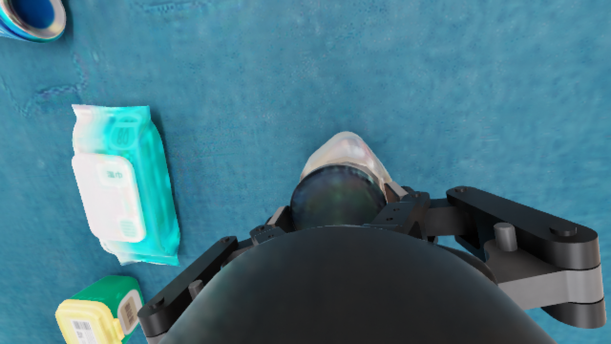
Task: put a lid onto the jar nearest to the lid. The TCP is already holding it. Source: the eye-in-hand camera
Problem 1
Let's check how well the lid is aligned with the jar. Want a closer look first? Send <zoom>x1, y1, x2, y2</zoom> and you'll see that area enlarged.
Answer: <zoom>280, 110, 440, 270</zoom>
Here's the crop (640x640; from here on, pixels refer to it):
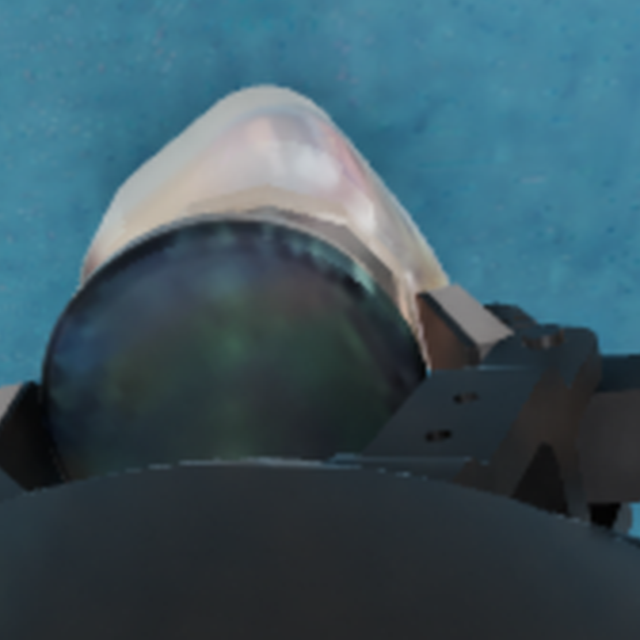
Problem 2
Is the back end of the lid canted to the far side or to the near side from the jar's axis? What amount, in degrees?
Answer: near side, 6 deg
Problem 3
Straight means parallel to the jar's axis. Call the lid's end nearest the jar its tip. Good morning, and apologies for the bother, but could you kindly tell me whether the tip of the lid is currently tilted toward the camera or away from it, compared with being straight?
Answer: Away
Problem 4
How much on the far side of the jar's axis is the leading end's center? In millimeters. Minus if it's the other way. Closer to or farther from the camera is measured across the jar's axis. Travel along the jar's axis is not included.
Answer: 0.2
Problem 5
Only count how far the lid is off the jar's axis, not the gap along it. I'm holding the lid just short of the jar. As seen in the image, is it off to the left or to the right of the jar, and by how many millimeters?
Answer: To the left, 6.6 mm
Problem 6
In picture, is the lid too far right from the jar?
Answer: No
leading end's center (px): [232, 393]
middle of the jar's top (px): [264, 346]
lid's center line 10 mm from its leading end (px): [233, 413]
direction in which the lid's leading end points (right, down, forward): [0.12, -0.19, 0.97]
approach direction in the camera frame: [0.12, -0.30, 0.95]
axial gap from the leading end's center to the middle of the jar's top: 20.4 mm
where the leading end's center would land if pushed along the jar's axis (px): [231, 348]
